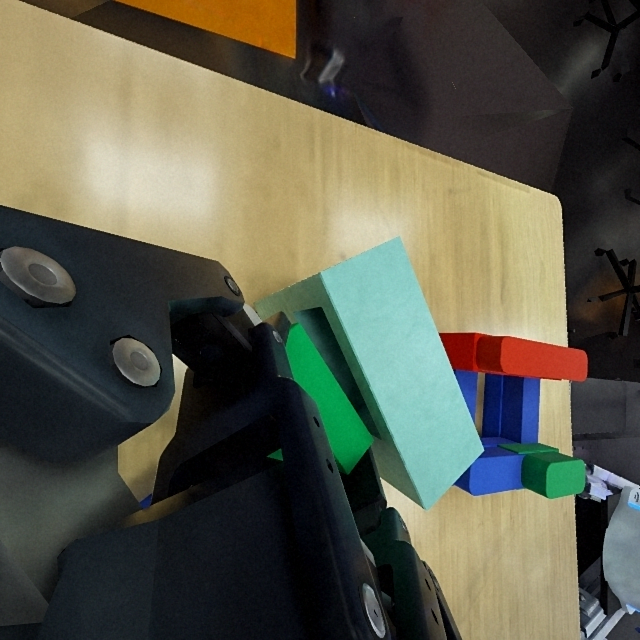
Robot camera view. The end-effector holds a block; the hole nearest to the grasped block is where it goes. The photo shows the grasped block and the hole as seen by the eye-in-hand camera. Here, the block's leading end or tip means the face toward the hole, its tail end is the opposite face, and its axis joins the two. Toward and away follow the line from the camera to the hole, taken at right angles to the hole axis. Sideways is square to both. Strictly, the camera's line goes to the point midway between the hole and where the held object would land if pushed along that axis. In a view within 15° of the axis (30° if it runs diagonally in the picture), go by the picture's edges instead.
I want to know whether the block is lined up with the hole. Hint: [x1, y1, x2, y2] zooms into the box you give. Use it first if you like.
[150, 250, 420, 520]
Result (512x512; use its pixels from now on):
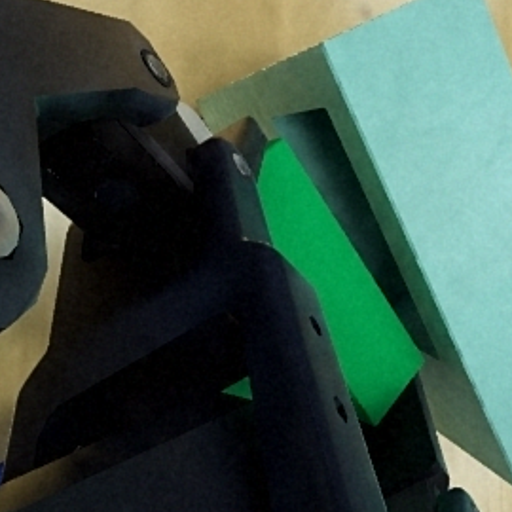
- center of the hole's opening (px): x=349, y=230
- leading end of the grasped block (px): x=320, y=252
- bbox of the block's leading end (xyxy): [223, 136, 426, 362]
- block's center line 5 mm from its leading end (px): x=306, y=265
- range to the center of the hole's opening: 14.3 cm
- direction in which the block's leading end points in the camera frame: [0.66, -0.53, 0.53]
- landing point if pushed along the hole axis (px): x=353, y=231
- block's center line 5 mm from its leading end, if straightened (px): x=303, y=263
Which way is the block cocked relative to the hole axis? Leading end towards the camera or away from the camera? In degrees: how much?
away, 7 degrees
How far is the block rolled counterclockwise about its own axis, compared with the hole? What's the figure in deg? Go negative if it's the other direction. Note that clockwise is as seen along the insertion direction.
1
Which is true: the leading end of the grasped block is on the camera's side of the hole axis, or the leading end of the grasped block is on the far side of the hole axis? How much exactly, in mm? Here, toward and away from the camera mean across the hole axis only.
camera's side, 1.9 mm
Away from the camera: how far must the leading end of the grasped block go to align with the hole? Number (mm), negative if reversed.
1.9
